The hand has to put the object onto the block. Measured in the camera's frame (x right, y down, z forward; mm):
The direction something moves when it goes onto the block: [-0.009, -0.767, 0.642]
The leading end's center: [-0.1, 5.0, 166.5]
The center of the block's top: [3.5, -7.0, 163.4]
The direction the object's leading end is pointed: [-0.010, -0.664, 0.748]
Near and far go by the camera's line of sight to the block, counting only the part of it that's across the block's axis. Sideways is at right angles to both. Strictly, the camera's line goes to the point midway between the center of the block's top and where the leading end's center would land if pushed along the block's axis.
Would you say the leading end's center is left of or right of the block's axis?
Left
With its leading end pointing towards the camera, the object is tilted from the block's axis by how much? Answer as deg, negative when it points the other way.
-8.4
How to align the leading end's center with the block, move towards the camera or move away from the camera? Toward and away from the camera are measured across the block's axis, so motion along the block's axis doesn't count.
Towards
